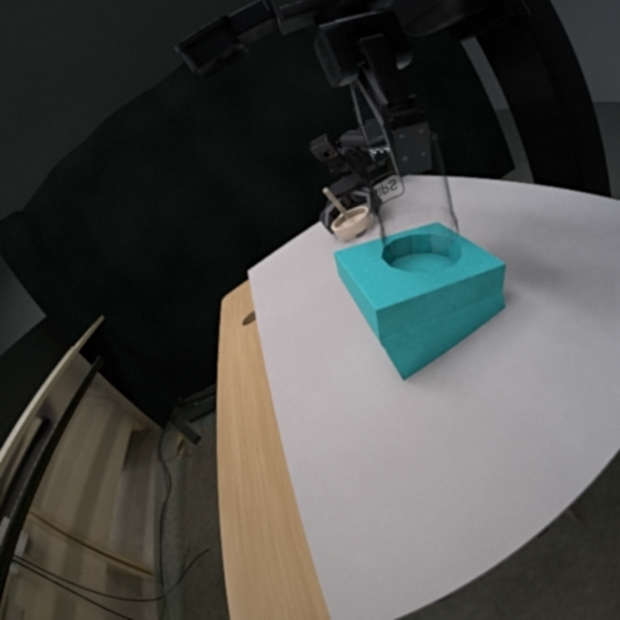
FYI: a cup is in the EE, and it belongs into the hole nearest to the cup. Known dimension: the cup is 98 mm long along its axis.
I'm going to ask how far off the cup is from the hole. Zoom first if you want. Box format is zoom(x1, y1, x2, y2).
zoom(360, 150, 510, 300)
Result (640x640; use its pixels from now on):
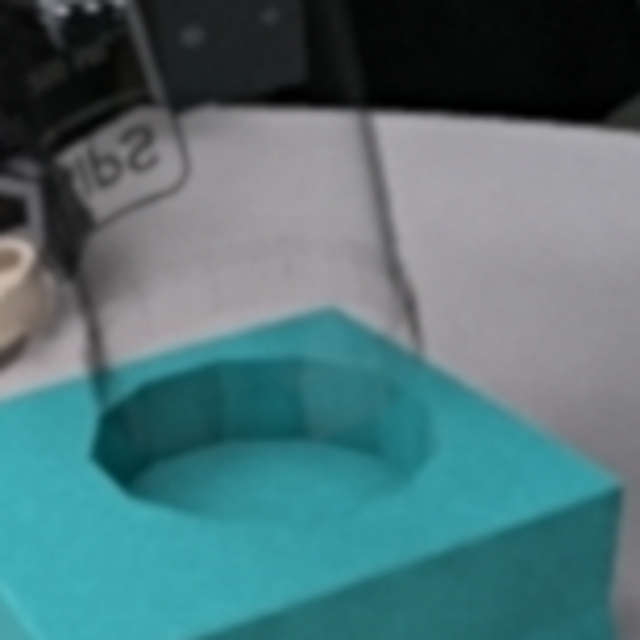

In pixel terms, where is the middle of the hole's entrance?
(263, 429)

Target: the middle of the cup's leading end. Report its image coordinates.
(260, 370)

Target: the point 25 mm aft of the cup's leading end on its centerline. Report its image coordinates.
(237, 270)

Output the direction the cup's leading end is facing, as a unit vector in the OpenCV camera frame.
[0.37, 0.75, 0.55]

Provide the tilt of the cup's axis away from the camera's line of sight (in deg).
63

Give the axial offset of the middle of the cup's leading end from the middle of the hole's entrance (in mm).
5.9

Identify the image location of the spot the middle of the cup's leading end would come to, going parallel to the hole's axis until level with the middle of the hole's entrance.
(261, 393)

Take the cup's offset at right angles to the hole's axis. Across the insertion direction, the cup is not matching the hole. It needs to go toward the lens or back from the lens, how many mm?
Toward the lens, 17.7 mm.

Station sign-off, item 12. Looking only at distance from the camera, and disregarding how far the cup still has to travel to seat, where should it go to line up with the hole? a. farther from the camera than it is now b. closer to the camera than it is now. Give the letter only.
b

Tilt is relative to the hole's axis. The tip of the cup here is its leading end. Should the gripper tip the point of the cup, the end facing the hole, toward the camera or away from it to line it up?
Toward the camera

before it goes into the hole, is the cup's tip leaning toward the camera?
no

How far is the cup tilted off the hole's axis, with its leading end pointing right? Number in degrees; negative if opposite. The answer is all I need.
7

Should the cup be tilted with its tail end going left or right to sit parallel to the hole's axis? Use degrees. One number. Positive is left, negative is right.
-7
